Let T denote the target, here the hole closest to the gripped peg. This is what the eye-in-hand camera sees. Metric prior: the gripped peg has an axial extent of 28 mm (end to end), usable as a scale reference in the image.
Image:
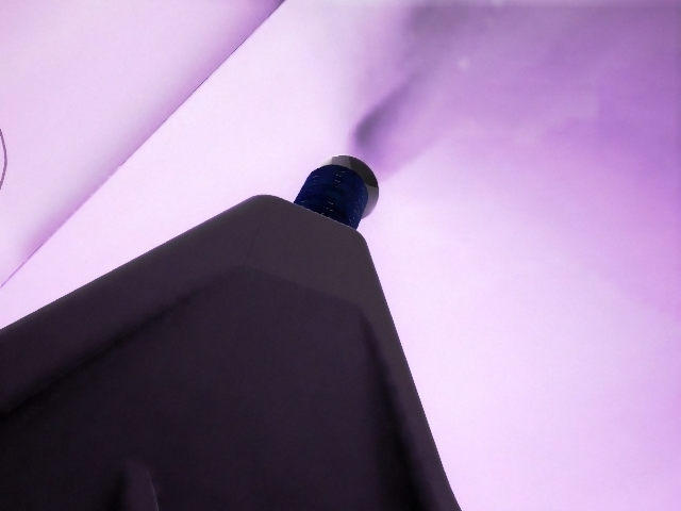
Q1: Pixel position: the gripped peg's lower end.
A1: (336, 192)
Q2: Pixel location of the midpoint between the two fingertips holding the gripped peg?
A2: (259, 259)
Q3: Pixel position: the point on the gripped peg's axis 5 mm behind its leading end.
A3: (326, 212)
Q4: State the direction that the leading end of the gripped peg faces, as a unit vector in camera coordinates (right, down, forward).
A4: [0.21, -0.52, 0.82]
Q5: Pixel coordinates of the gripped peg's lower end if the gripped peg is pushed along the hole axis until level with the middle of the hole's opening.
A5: (355, 174)
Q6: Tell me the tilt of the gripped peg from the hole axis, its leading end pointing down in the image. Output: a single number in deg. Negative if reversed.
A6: -7.3
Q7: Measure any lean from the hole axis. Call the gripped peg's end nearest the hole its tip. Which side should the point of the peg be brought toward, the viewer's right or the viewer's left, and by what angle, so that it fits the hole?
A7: The viewer's right, 8.0°
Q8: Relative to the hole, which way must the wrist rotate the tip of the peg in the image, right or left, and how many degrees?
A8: Right, 8.0 degrees
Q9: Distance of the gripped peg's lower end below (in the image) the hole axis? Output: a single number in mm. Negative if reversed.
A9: -2.1
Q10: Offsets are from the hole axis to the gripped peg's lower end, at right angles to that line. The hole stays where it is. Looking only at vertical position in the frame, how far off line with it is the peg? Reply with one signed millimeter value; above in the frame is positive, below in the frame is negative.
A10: +2.1 mm
